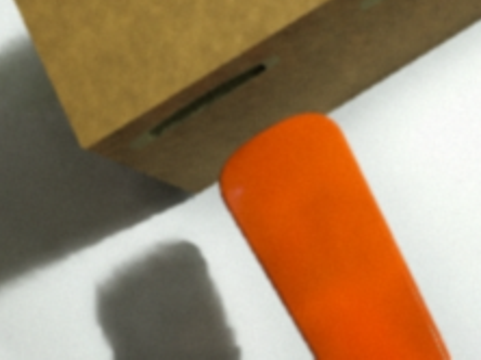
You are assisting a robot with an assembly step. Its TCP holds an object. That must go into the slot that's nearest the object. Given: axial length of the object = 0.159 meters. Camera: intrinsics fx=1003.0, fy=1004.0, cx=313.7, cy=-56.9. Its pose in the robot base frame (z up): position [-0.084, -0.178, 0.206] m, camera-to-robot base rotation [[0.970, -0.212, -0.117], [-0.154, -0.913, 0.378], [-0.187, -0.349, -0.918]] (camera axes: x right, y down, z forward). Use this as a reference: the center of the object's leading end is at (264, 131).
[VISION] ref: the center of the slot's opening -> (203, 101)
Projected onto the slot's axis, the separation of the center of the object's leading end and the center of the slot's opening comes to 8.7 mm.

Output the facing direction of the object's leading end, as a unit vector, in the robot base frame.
[-0.34, 0.94, 0.00]
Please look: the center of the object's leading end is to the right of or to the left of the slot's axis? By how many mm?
Right, 6.6 mm
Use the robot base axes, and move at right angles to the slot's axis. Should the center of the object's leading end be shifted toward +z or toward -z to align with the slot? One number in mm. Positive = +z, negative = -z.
4.0
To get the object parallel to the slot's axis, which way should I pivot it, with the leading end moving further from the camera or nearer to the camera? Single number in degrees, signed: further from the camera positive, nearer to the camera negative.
0
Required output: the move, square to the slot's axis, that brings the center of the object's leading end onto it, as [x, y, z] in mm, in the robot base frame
[-5.7, -2.1, 4.0]
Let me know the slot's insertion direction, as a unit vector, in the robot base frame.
[-0.35, 0.94, 0.00]
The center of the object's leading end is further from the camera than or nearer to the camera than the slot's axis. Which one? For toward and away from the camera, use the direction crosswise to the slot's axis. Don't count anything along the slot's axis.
Further
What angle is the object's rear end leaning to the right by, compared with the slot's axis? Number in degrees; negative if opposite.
-1
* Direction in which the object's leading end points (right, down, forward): [-0.47, -0.79, 0.39]
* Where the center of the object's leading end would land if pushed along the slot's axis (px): (240, 87)
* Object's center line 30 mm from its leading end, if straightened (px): (354, 294)
